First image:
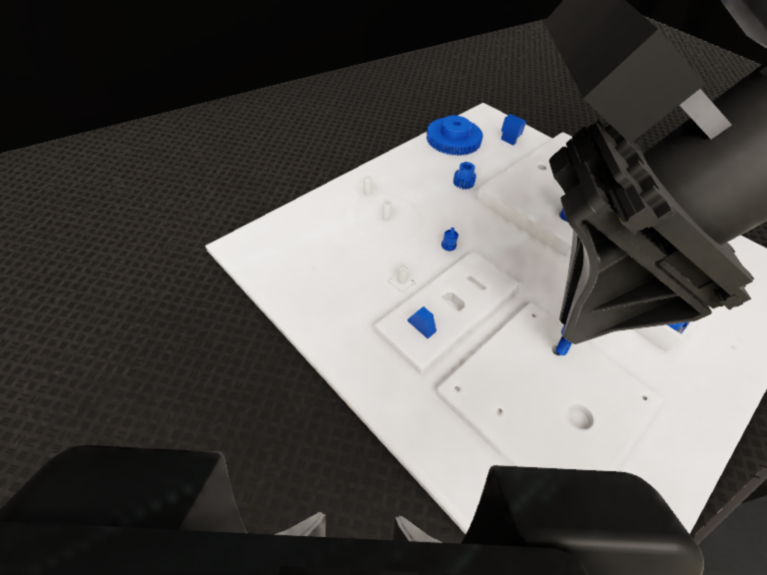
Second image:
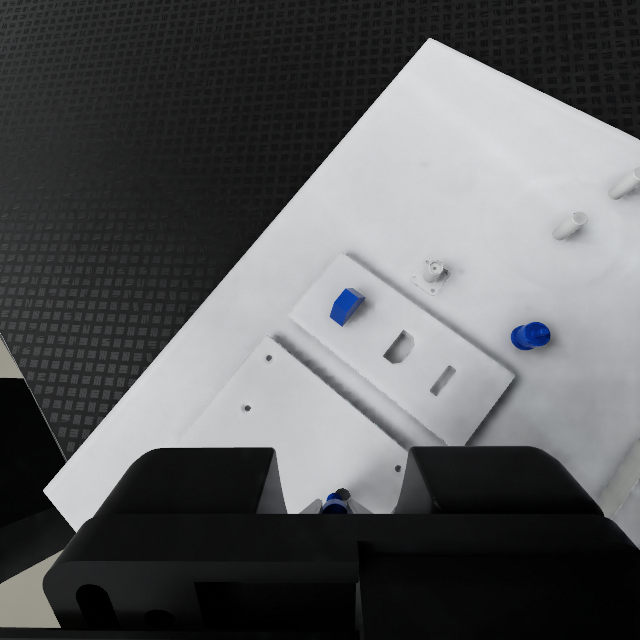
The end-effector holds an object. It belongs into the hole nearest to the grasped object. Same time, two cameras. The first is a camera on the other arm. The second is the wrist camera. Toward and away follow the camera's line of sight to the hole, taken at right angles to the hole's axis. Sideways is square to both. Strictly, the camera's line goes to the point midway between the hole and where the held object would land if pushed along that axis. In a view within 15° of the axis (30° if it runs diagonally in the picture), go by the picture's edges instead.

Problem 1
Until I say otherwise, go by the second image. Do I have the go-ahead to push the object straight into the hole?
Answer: Not yet. Swing the object's tail end 5 degrees left and 4 degrees farther from the camera, pivoting on its leading end. Shift the object 3.7 mm right and 1.2 mm closer to the camera. Then push it straight in.
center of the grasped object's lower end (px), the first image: (561, 351)
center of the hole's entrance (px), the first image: (557, 350)
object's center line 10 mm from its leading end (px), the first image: (565, 342)
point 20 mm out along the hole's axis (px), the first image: (567, 335)
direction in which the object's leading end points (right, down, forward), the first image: [0.00, 0.70, 0.71]
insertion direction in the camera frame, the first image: [-0.04, 0.62, 0.78]
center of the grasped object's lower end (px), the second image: (334, 501)
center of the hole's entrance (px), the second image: (342, 497)
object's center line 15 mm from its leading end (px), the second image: (334, 510)
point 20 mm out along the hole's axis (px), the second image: (339, 511)
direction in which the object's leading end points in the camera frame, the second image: [0.03, 0.25, 0.97]
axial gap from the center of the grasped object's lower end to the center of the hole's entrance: 5.3 mm
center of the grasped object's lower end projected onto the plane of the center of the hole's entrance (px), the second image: (335, 497)
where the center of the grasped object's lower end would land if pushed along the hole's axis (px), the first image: (558, 354)
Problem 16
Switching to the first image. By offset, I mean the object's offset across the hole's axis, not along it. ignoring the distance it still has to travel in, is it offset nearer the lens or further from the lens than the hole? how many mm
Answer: nearer the lens, 3.0 mm
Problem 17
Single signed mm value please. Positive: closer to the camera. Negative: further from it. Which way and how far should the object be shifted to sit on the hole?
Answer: -3.0
